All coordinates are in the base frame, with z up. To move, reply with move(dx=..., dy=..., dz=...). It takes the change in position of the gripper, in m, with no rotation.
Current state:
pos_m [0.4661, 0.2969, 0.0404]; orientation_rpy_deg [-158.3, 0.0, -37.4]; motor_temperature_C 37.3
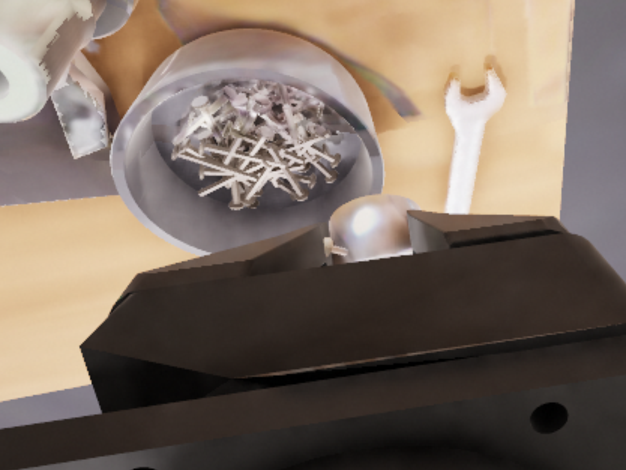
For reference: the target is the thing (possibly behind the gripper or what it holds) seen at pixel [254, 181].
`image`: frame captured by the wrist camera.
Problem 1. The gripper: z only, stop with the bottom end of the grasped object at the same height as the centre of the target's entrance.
move(dx=0.0000, dy=0.0000, dz=-0.0067)

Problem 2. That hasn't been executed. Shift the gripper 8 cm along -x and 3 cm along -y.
move(dx=-0.0800, dy=-0.0300, dz=0.0000)
